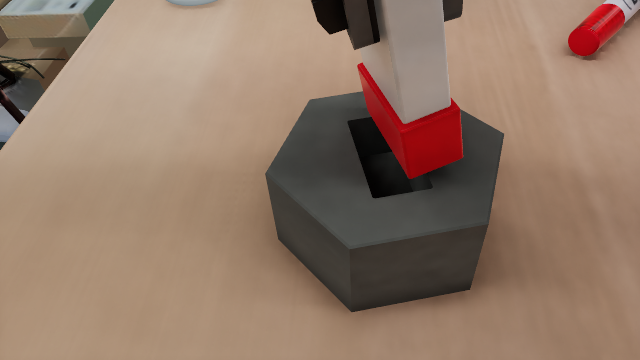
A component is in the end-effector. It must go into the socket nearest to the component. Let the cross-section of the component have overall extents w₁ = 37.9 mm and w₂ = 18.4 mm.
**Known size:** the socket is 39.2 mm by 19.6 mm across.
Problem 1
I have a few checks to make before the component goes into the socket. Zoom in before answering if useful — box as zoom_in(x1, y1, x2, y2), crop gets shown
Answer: zoom_in(260, 0, 550, 290)
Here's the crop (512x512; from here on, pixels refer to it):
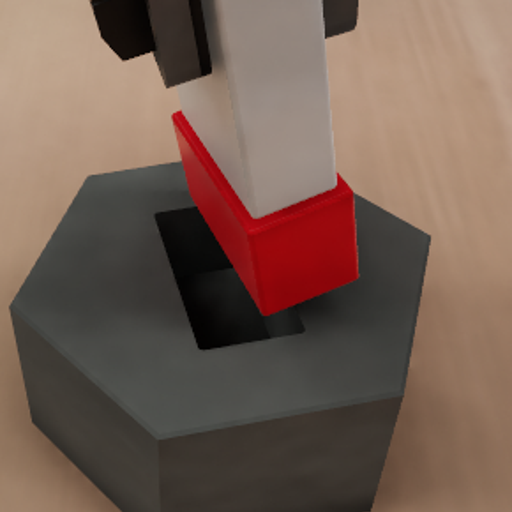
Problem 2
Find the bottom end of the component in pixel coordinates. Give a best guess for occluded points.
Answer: x=268, y=235
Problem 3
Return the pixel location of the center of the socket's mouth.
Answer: x=224, y=268
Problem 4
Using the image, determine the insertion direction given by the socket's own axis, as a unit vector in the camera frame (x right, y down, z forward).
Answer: [0.06, 0.69, 0.72]
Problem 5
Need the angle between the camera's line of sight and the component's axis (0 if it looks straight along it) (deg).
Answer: 46
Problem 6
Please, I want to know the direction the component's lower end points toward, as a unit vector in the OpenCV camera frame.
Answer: [0.25, 0.65, 0.72]
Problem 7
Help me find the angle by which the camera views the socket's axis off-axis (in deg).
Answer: 47
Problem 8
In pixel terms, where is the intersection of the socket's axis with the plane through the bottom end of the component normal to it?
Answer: x=225, y=246
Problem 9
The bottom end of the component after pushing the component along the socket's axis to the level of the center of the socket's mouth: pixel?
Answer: x=266, y=257
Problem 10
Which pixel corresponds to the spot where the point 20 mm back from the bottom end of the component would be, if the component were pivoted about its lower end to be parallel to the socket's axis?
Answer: x=276, y=147
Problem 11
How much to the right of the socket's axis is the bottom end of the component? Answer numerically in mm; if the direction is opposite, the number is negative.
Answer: +8.0
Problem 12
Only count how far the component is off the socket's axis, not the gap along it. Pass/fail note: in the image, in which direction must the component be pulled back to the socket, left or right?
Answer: Left
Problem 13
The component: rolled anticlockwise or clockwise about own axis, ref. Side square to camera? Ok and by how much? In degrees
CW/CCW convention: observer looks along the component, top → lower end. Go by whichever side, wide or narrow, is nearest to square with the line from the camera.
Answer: 17° anticlockwise
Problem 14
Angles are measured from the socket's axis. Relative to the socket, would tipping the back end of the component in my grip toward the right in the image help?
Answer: Yes
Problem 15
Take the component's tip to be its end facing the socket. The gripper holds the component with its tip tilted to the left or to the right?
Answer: The tip is tilted to the right.
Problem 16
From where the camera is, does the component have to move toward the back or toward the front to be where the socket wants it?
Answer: front
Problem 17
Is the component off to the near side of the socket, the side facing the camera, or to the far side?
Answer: far
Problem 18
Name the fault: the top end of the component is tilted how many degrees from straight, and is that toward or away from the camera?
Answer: 3 degrees toward the camera
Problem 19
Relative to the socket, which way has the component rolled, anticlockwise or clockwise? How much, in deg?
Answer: 7° anticlockwise
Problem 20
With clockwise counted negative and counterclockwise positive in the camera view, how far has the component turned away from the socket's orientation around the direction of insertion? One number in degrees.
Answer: +7°
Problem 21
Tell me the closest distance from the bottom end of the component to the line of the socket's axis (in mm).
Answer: 8.8
